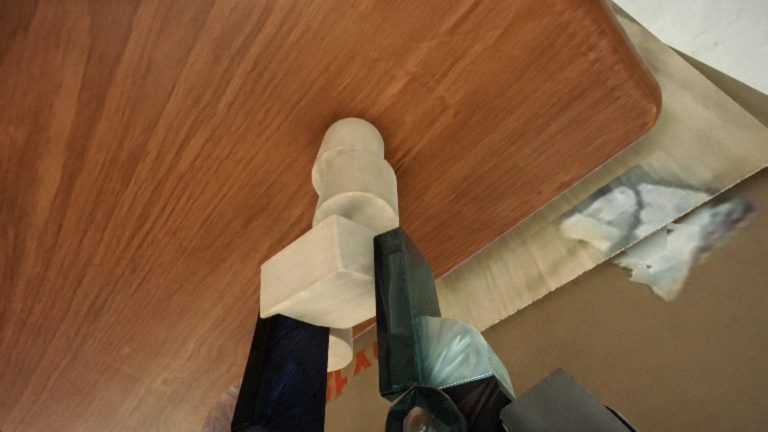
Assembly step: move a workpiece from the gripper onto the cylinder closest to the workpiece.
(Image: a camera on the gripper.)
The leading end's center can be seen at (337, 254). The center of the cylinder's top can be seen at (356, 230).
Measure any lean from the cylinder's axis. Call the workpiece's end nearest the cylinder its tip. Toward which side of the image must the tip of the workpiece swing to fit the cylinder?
Right
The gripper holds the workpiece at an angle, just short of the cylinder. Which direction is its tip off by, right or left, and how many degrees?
Left, 13 degrees
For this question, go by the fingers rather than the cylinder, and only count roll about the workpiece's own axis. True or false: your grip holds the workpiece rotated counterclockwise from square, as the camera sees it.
True
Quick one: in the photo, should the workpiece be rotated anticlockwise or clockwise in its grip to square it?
It should be rotated clockwise in its grip.
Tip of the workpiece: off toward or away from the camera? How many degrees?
Toward, 18°
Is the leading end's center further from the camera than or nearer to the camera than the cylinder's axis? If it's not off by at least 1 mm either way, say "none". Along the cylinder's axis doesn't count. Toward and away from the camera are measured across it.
nearer
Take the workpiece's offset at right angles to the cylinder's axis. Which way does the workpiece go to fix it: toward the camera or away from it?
Away from the camera, 5.4 mm.
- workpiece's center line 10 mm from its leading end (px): (341, 288)
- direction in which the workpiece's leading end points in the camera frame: [-0.17, -0.82, 0.54]
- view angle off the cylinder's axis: 39°
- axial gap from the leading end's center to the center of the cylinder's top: 18.3 mm
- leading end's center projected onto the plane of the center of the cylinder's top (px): (344, 215)
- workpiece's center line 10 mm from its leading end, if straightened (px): (333, 281)
